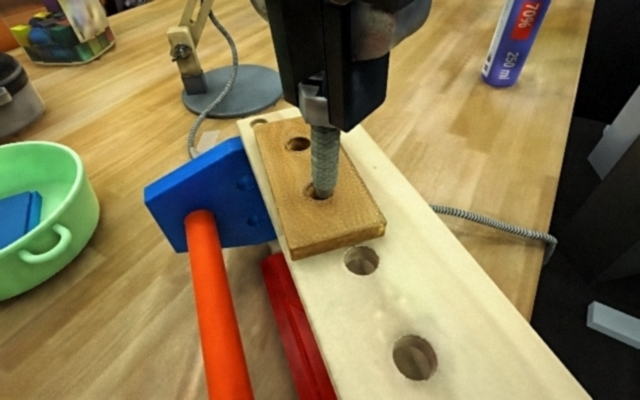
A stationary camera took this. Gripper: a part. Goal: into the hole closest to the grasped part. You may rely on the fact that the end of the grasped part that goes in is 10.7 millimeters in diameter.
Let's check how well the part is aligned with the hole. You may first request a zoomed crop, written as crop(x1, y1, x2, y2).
crop(240, 80, 390, 230)
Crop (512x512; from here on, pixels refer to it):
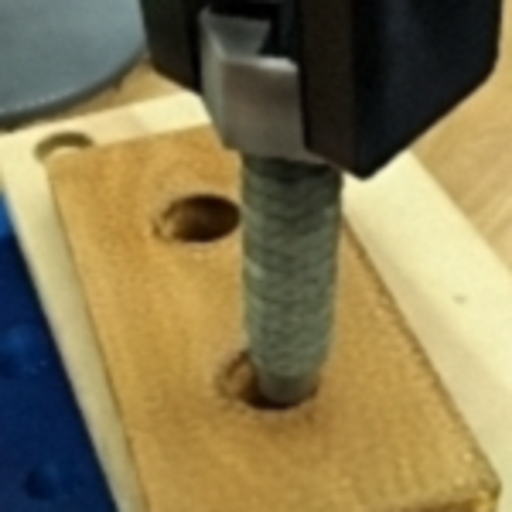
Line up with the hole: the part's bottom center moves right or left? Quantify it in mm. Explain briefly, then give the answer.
Bottom at (287, 384), hole at (273, 375)
Gap along the axis ≈ 2.6 mm
Pushed straight in, it lands at (287, 398)
Its miss has a component of 13.1 px right
Scale that way ≈ 7.63 px/mm
Offset = 13.1 / 7.63 = 1.7 mm
So: left, 1.7 mm
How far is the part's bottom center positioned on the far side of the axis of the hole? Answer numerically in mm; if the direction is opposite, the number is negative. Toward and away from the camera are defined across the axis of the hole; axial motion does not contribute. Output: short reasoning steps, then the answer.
Bottom at (287, 384), hole at (273, 375)
Gap along the axis ≈ 2.6 mm
Pushed straight in, it lands at (287, 398)
Its miss has a component of 23.5 px to the near side
Scale that way ≈ 5.45 px/mm
Offset = 23.5 / 5.45 = 4.3 mm
So: -4.3
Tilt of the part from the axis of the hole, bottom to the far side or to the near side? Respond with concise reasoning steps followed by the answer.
If it were straight, the part would be seen about 45° from end-on
It's seen about 42° from end-on
Its top leans 45 - 42 = 3° to the near side, so its bottom points to the far side
So: far side
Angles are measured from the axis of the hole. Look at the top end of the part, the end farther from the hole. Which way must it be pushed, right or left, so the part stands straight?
Left
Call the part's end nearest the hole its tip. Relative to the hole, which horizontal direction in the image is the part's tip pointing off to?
Left
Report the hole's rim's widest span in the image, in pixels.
92 px
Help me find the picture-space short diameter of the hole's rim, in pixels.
65 px
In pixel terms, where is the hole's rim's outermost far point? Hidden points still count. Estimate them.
(272, 343)
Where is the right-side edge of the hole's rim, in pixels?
(319, 373)
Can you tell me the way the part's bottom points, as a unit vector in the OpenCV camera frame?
[-0.01, 0.66, 0.75]
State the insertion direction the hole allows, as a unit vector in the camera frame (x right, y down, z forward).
[0.03, 0.68, 0.73]
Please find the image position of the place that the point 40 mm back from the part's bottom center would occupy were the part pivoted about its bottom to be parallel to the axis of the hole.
(277, 108)
